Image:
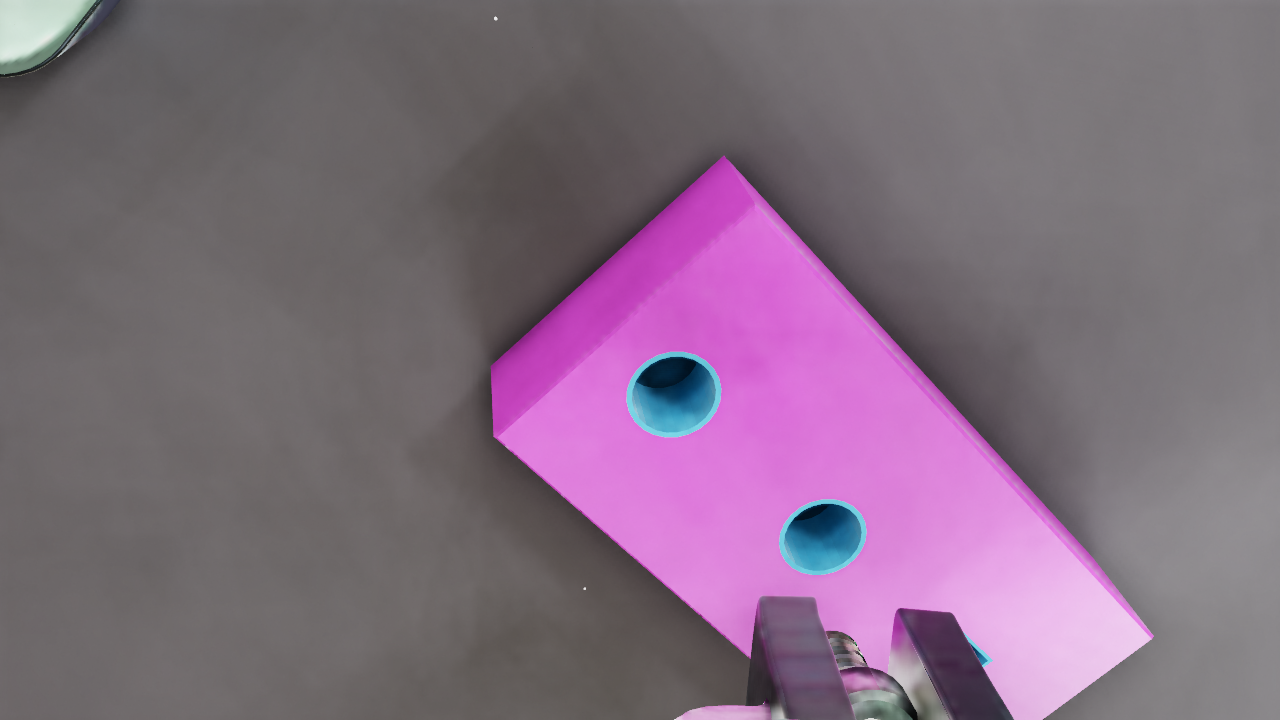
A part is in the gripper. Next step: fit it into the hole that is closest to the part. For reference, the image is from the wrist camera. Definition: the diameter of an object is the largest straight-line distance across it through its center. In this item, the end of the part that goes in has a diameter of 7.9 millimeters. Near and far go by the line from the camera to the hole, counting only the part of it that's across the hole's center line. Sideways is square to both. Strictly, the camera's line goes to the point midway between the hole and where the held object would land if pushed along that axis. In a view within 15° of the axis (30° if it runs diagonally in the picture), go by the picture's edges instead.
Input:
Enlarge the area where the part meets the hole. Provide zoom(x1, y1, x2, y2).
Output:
zoom(530, 330, 920, 720)
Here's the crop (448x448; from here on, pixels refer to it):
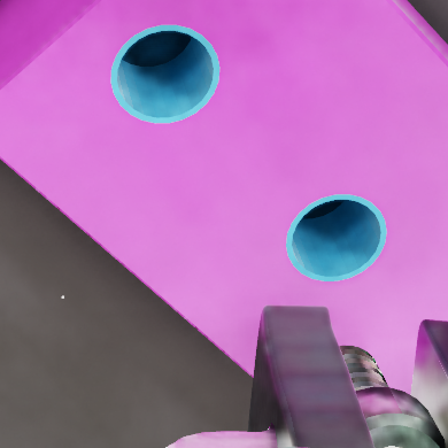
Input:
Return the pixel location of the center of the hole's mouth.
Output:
[336, 238]
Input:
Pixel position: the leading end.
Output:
[345, 377]
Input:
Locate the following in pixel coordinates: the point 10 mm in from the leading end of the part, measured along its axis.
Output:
[363, 417]
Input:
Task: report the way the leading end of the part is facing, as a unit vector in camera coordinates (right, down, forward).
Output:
[-0.05, -0.19, 0.98]
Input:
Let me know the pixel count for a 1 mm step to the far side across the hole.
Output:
6.4
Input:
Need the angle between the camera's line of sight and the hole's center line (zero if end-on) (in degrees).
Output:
36
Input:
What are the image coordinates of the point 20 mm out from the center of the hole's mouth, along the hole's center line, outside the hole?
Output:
[378, 331]
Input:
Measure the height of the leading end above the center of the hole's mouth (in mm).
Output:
25
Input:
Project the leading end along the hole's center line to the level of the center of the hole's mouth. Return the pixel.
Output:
[295, 254]
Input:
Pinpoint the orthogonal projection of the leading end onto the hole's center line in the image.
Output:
[391, 360]
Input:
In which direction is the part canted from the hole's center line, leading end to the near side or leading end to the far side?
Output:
Far side
